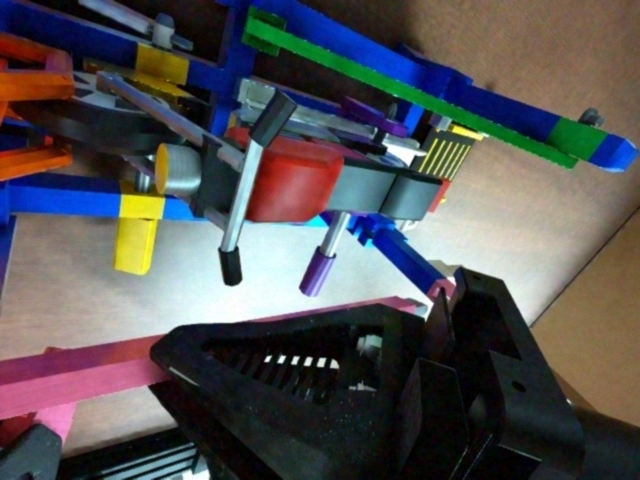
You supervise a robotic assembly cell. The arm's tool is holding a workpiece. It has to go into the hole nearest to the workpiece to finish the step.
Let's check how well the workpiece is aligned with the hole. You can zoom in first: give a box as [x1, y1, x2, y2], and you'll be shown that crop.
[380, 250, 490, 360]
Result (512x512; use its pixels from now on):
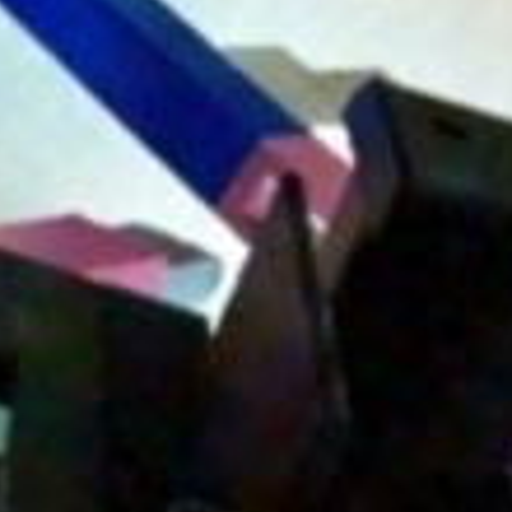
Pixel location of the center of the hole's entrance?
(305,242)
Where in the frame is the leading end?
(192,257)
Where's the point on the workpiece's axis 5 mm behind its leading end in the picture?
(163,263)
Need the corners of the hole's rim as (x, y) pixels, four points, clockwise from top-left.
(270,175), (373,270), (342,312), (242,216)
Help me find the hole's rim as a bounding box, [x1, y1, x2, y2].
[242, 175, 373, 312]
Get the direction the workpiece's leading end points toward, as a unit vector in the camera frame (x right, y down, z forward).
[0.83, -0.02, 0.56]
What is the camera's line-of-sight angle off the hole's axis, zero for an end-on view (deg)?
34°
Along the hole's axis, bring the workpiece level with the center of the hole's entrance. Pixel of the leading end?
(233,251)
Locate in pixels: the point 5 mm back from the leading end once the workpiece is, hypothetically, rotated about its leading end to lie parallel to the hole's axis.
(165,261)
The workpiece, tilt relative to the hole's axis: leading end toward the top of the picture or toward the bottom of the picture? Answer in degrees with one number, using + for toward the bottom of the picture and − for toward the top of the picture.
-2
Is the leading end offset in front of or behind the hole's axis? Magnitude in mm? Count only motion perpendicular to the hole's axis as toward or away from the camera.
Behind, 10.3 mm
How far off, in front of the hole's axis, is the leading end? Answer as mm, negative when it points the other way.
-10.3
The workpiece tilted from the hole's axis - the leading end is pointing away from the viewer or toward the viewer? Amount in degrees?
Toward, 3°
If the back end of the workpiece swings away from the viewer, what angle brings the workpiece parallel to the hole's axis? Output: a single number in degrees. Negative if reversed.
-3
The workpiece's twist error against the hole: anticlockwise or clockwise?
The twist error is anticlockwise.
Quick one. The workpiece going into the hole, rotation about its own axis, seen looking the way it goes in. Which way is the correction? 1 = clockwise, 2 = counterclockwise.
1
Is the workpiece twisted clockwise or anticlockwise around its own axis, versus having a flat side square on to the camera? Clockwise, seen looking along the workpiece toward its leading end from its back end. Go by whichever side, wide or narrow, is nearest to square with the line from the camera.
Clockwise
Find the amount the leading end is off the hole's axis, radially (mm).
10.3 mm
